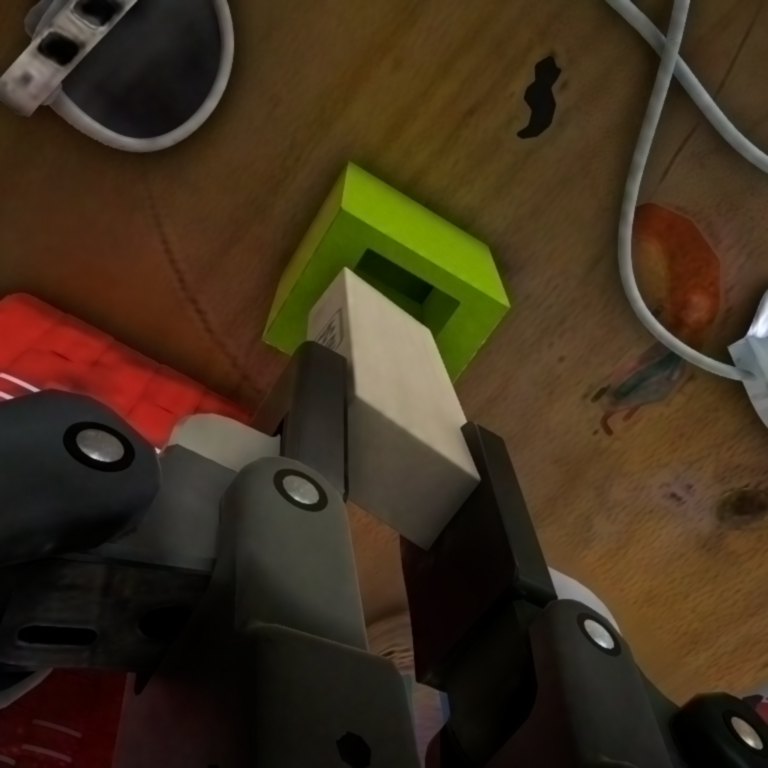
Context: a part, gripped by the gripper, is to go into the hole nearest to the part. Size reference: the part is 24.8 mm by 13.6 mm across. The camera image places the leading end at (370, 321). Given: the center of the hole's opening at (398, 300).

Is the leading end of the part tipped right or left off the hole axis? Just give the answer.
Left

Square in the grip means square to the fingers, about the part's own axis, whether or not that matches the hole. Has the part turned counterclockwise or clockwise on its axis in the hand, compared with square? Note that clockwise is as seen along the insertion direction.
Clockwise

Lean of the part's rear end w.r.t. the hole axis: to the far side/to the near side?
Near side

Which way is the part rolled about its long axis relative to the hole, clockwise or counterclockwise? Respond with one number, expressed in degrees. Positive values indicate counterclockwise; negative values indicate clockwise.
-7

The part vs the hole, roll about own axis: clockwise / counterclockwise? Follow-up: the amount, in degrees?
7 deg clockwise
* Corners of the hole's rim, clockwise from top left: (367, 247), (461, 302), (426, 350), (334, 299)
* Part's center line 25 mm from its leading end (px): (376, 358)
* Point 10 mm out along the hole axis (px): (399, 317)
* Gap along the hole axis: 13 mm
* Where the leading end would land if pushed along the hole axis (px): (370, 300)
